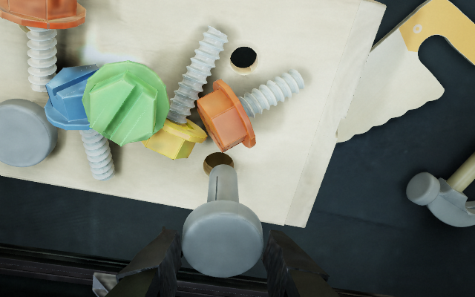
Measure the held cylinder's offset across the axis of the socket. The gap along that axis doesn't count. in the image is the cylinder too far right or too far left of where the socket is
too far right
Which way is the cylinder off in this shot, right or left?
It's off to the right.
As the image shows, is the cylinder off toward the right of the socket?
Yes
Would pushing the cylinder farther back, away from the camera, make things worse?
Yes
